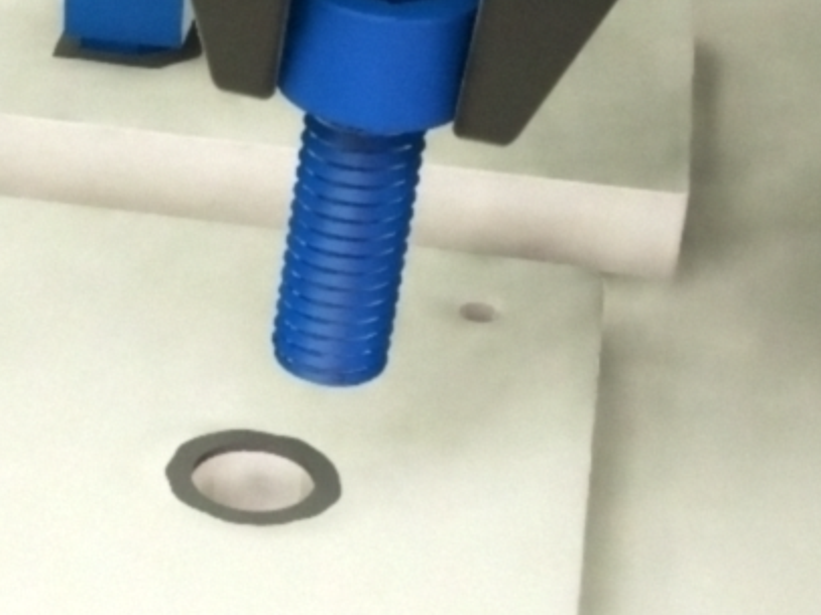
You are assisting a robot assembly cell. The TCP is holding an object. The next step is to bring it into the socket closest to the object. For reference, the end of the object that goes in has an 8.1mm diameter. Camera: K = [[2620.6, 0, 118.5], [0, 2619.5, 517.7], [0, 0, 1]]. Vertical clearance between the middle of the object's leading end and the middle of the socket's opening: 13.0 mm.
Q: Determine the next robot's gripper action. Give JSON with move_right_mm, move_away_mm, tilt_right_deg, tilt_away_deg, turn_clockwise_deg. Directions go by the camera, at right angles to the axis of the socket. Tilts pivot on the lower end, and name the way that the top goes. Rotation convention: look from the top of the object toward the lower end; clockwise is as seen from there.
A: {"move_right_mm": -4.6, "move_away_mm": 3.8, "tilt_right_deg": -3, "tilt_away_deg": 0, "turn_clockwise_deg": 0}
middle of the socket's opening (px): (253, 476)
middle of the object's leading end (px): (328, 355)
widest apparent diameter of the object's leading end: 119 px
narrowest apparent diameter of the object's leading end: 59 px
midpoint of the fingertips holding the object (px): (350, 97)
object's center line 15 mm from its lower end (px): (359, 161)
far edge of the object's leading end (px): (330, 326)
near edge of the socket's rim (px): (249, 511)
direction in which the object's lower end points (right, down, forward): [-0.09, 0.82, 0.56]
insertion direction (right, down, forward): [-0.04, 0.83, 0.56]
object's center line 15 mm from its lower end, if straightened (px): (346, 161)
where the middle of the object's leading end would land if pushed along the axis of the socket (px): (314, 510)
